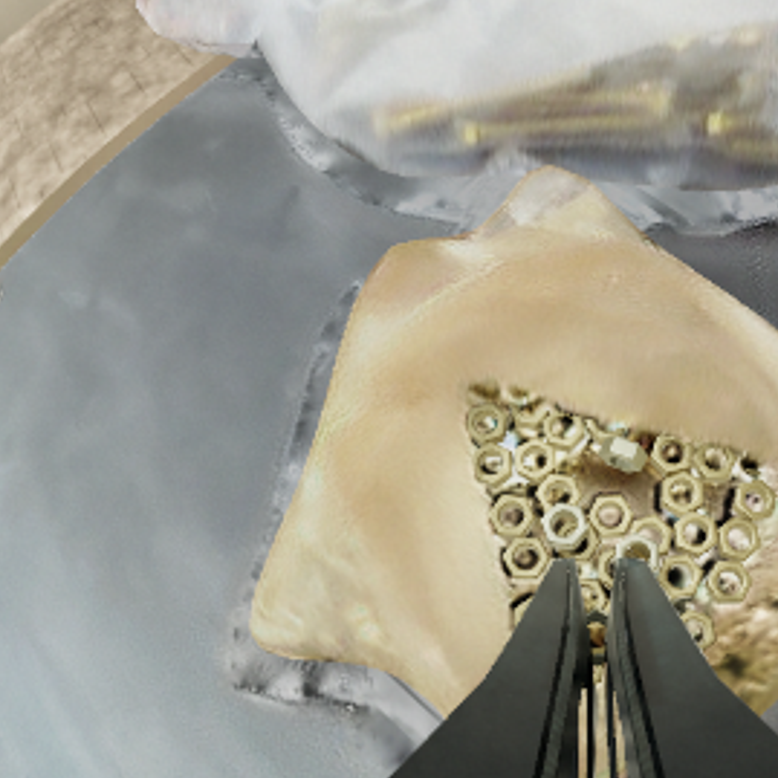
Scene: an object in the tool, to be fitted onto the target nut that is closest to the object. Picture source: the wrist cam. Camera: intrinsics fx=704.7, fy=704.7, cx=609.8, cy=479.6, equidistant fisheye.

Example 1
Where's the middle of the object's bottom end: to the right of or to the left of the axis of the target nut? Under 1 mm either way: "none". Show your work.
Lower end at [595, 632], target nut at [584, 599]
Gap along the axis ≈ 20.3 mm
Pushed straight on, it lands at [592, 644]
Its miss has a component of 8.5 px to the right
Scale that way ≈ 5.45 px/mm
Offset = 8.5 / 5.45 = 1.6 mm
So: Right
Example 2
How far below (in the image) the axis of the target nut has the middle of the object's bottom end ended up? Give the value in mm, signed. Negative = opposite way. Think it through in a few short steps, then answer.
Lower end at [595, 632], target nut at [584, 599]
Gap along the axis ≈ 20.3 mm
Pushed straight on, it lands at [592, 644]
Its miss has a component of 45.1 px toward the bottom of the picture
Scale that way ≈ 5.38 px/mm
Offset = 45.1 / 5.38 = 8.4 mm
So: 8.4
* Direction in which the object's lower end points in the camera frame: [-0.02, -0.04, 1.00]
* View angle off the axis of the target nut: 9 degrees
